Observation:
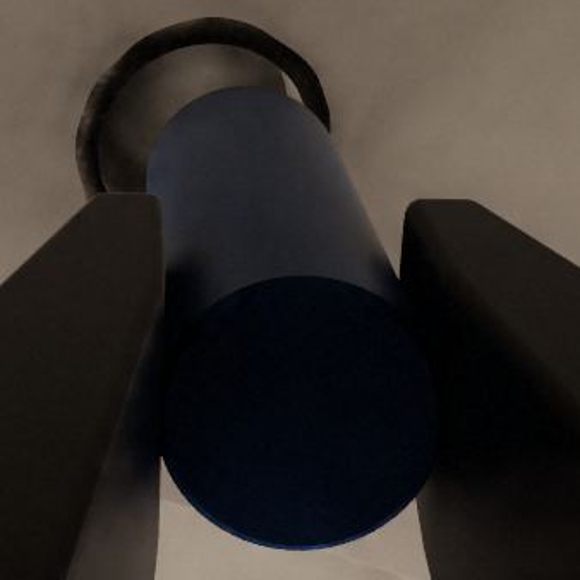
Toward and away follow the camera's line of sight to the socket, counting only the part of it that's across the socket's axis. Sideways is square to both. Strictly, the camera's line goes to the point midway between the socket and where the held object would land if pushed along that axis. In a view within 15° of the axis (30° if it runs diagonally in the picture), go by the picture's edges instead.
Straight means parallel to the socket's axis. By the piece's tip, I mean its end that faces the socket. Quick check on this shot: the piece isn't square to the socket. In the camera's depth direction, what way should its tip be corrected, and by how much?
Toward the camera, 11°
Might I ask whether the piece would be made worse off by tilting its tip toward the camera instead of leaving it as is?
No
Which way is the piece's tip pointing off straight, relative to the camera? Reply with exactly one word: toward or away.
away
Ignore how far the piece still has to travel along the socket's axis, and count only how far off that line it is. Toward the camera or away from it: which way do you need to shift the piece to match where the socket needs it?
Toward
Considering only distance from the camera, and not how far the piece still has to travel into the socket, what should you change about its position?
Move it closer to the camera
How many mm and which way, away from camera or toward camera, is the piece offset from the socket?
1.1 mm away from the camera.
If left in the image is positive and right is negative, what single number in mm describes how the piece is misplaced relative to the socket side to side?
-1.4 mm
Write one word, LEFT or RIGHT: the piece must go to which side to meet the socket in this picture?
LEFT
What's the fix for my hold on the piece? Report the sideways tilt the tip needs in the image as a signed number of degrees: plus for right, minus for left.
-5°
